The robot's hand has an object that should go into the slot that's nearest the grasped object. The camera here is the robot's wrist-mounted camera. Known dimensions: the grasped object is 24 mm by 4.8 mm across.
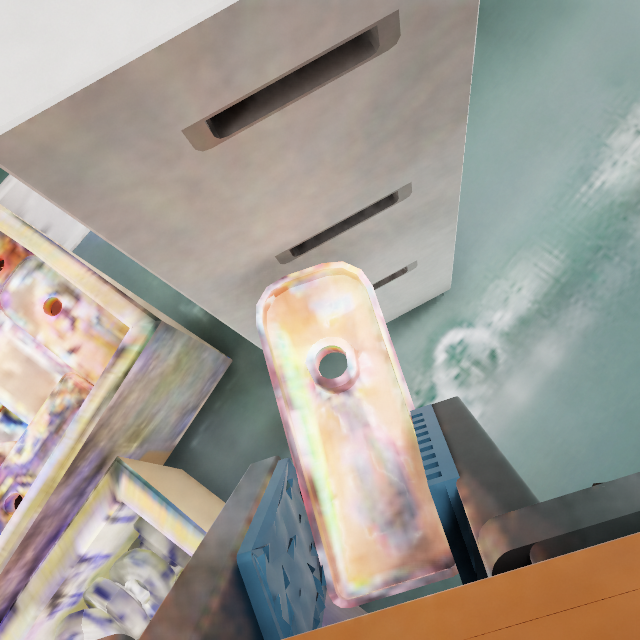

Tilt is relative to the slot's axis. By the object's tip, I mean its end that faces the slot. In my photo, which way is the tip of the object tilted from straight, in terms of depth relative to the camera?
Away from the camera
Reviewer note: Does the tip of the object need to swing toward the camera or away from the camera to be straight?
The tip needs to swing 6° toward the camera.
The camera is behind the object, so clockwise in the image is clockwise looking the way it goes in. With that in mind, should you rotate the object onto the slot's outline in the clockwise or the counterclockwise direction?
Rotate it in the counterclockwise direction.
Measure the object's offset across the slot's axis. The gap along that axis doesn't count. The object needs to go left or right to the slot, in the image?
Right
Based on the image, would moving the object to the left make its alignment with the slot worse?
Yes
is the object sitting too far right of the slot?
no
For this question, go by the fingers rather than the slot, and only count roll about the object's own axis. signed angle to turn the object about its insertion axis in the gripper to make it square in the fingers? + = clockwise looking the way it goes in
-3°
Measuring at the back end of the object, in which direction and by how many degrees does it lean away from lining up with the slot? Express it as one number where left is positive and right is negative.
+10°
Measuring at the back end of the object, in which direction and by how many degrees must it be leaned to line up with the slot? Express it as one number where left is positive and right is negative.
-10°
